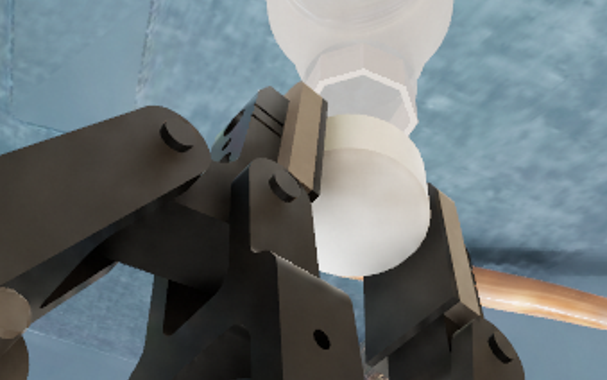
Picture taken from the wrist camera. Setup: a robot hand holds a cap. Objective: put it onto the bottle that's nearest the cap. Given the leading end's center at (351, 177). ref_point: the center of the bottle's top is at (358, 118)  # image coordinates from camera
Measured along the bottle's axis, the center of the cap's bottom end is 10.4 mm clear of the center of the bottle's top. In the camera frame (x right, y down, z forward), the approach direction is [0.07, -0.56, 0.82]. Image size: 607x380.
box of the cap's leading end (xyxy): [279, 114, 424, 236]
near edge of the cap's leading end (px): (351, 113)
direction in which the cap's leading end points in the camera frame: [0.08, -0.46, 0.89]
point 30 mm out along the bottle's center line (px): (359, 215)
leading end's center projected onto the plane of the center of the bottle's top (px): (351, 147)
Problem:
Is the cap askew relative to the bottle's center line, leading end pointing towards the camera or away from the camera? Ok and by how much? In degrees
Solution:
away, 7 deg
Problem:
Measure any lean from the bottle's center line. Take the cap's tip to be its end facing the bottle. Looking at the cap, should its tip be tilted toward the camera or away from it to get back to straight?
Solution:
toward
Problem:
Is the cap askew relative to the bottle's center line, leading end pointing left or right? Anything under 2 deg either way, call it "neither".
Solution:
neither
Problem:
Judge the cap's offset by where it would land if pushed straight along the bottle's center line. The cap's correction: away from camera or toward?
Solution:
Toward the camera.
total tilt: 7 deg
